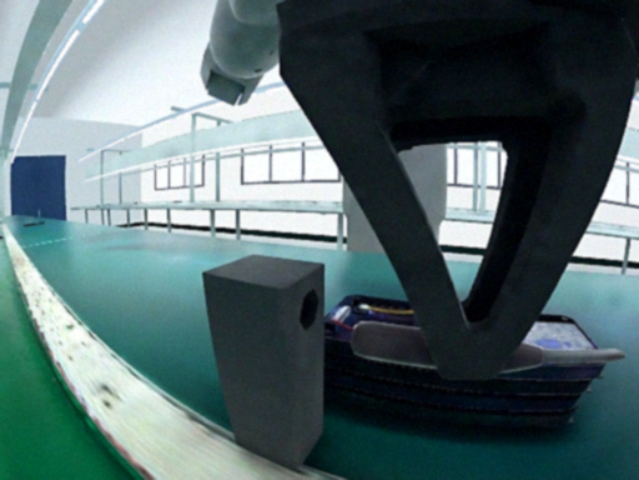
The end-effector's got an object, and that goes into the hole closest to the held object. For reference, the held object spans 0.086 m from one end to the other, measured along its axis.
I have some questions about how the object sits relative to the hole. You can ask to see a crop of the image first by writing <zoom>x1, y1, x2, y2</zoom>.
<zoom>240, 240, 460, 460</zoom>
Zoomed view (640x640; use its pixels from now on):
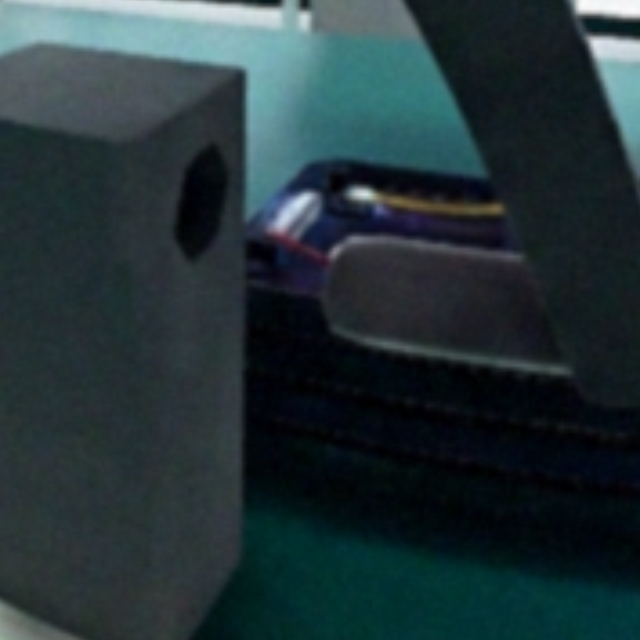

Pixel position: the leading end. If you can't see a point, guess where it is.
[331, 282]

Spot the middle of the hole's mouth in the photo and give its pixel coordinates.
[203, 203]

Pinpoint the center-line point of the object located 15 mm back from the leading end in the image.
[487, 307]

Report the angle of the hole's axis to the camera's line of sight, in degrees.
66°

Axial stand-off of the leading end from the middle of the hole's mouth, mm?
12.5 mm

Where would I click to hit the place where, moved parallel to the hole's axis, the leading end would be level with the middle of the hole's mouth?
[212, 257]

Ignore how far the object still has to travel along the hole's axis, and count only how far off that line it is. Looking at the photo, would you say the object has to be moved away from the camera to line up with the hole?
No

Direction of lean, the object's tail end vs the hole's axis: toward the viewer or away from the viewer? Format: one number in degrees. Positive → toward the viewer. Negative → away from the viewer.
-1
